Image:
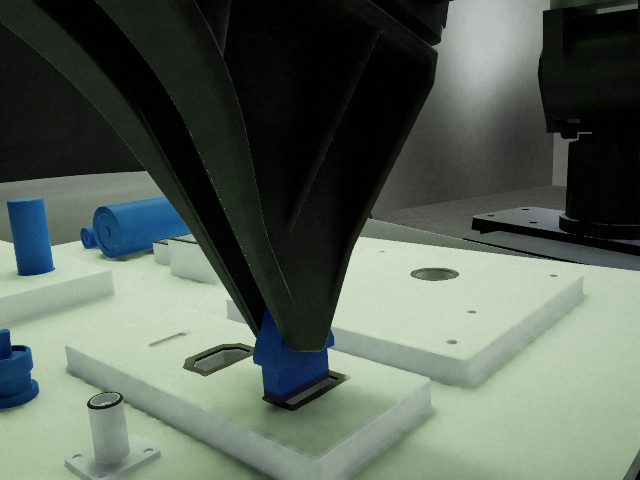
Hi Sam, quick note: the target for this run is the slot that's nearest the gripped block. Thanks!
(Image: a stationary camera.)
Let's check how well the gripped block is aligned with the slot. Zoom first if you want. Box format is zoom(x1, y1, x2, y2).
zoom(210, 310, 370, 470)
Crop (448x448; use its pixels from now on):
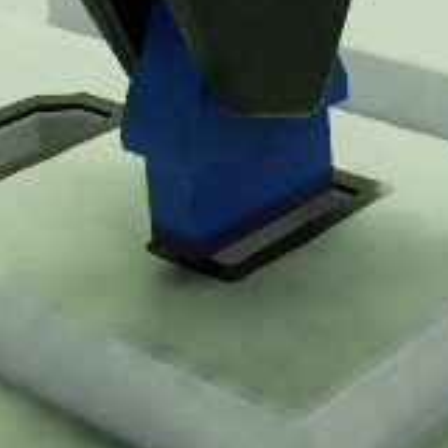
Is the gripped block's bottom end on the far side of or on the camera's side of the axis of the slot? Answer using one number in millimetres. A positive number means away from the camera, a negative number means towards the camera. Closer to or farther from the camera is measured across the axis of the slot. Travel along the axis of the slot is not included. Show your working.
Bottom at [245, 214], slot at [271, 217]
Gap along the axis ≈ 2.1 mm
Pushed straight in, it lands at [247, 234]
Its miss has a component of 15.7 px towards the camera
Scale that way ≈ 4.73 px/mm
Offset = 15.7 / 4.73 = 3.3 mm
Answer: -3.3
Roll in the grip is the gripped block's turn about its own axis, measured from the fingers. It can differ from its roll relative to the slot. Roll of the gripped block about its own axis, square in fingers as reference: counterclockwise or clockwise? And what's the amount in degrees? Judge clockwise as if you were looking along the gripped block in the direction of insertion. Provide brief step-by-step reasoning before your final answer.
Across its bottom, its midline runs from [175, 252] to [310, 180]
Square in the fingers, that would run from [177, 253] to [308, 179]
So it's rolled about 2° clockwise
Answer: clockwise, 2 degrees
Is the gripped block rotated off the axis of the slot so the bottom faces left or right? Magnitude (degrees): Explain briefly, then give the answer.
Bottom at [245, 214]
10 mm back along its center line: [238, 117]
If it were straight, that would be at [239, 117]
The difference has a component of 1.8 px left
At about 10.54 px/mm, that's 1.8 / 10.54 = 0.2 mm
Its top leans asin(0.2 / 10) = 1° that way, so its bottom points right
Answer: right, 1 degree
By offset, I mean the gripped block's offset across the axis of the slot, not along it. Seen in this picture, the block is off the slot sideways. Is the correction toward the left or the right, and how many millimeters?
Toward the right, 2.5 mm
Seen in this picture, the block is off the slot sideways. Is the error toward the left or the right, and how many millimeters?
Toward the left, 2.5 mm
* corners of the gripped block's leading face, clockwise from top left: [151, 242], [287, 172], [335, 188], [199, 262]
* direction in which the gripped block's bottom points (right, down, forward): [0.07, 0.98, 0.21]
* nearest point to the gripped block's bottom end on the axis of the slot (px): [270, 197]
